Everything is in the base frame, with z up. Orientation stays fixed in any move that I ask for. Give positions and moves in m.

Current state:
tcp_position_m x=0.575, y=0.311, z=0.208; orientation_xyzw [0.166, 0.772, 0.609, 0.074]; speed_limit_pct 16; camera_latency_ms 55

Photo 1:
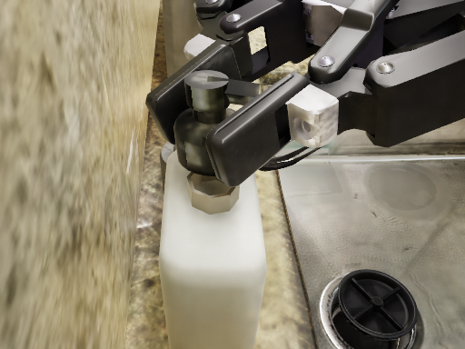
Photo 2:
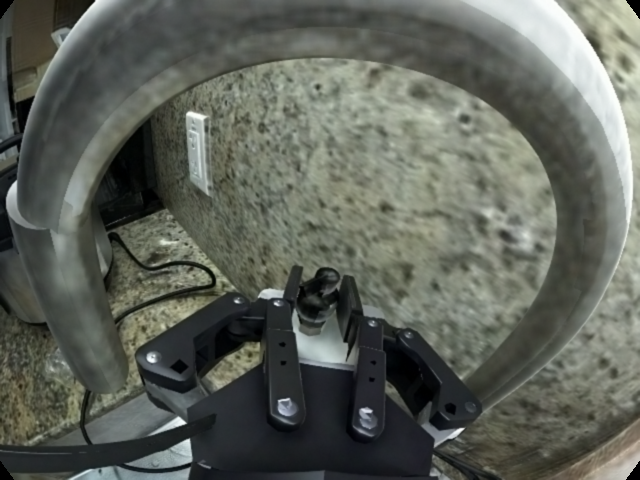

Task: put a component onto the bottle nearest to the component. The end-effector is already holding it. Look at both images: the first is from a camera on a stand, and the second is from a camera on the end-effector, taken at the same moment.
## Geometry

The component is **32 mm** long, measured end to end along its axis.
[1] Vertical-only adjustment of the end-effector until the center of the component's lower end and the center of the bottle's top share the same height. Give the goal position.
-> x=0.575, y=0.311, z=0.197
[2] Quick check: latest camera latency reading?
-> 55 ms
